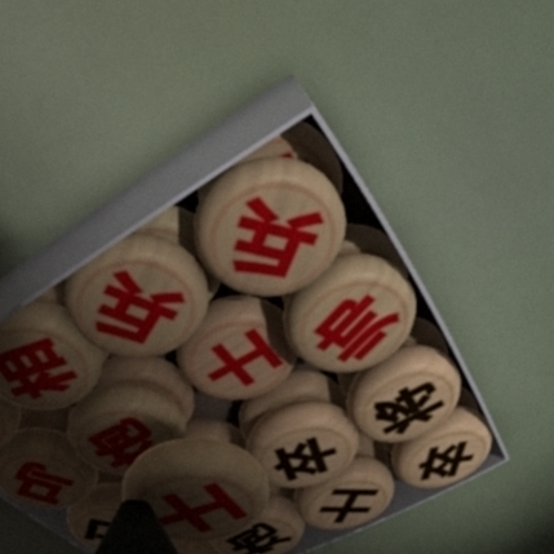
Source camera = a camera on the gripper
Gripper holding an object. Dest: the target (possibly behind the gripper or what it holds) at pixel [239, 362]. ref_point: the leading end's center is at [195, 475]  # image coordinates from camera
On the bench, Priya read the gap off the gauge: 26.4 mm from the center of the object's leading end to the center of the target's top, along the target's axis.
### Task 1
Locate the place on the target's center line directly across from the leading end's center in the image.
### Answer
[251, 459]
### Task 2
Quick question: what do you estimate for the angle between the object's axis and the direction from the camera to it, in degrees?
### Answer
53.8°
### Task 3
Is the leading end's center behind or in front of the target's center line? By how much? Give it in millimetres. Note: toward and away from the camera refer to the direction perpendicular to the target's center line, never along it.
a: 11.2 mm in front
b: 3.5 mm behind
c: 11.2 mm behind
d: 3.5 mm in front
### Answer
b
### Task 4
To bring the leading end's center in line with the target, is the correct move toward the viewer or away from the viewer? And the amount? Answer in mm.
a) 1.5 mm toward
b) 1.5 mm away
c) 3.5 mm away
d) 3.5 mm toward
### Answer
d
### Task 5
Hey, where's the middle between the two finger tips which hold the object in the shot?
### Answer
[134, 524]
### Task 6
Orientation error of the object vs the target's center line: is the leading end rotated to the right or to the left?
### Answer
right
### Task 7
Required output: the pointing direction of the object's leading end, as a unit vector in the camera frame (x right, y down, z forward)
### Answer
[0.09, -0.61, 0.79]
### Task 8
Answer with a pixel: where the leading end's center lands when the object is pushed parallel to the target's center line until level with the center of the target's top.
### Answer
[192, 378]
